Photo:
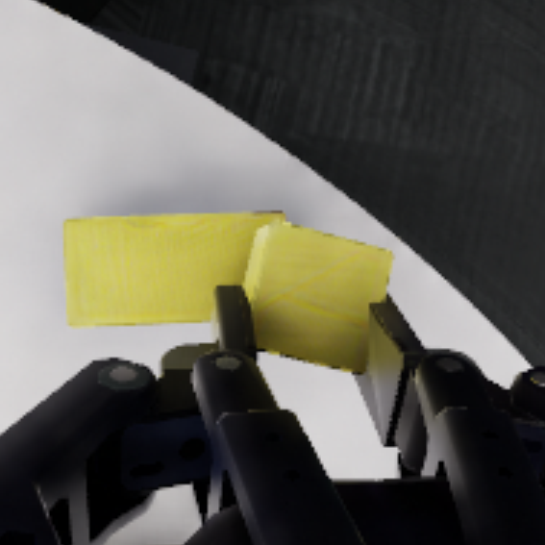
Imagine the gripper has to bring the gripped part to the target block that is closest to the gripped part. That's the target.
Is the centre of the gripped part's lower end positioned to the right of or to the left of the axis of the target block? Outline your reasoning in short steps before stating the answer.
Leading end at [298, 295], target block at [178, 268]
Gap along the axis ≈ 2.7 mm
Pushed straight on, it lands at [296, 295]
Its miss has a component of 117.9 px to the right
Scale that way ≈ 3.74 px/mm
Offset = 117.9 / 3.74 = 31.5 mm
Answer: Right

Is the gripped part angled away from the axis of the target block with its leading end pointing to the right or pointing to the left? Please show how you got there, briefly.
Leading end at [298, 295]
20 mm back along its center line: [313, 297]
If it were straight, that would be at [321, 299]
The difference has a component of 7.5 px to the left
At about 4.03 px/mm, that's 7.5 / 4.03 = 1.9 mm
Its back end leans asin(1.9 / 20) = 5° that way, so its leading end points to the right
Answer: Right

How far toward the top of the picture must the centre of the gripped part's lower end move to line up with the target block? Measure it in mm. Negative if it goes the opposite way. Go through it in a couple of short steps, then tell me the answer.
Leading end at [298, 295], target block at [178, 268]
Gap along the axis ≈ 2.7 mm
Pushed straight on, it lands at [296, 295]
Its miss has a component of 26.9 px toward the bottom of the picture
Scale that way ≈ 3.81 px/mm
Offset = 26.9 / 3.81 = 7.1 mm
Answer: 7.1

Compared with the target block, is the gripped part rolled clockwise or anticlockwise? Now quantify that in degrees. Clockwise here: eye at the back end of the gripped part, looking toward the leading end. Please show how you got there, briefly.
Across its leading end, its midline runs from [285, 350] to [312, 241]
Matched to the target block, that would run from [300, 351] to [296, 239]
So it's rolled about 16° clockwise
Answer: Clockwise, 16°

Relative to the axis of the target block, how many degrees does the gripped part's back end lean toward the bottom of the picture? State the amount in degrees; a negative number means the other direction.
-1

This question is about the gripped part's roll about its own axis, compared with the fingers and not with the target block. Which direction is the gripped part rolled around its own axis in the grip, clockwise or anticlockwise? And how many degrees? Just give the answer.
Clockwise, 12°

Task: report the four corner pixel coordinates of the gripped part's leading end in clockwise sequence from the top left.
[257, 227], [365, 255], [339, 363], [229, 336]

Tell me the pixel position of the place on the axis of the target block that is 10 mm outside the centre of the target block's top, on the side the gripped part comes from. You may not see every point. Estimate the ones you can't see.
[182, 268]

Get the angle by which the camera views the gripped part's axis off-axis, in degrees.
10°

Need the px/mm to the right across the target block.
3.8

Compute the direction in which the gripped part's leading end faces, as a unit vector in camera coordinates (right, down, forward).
[0.01, 0.01, 1.00]

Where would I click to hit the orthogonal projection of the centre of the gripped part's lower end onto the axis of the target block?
[179, 268]

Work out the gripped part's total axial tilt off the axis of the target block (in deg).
5°
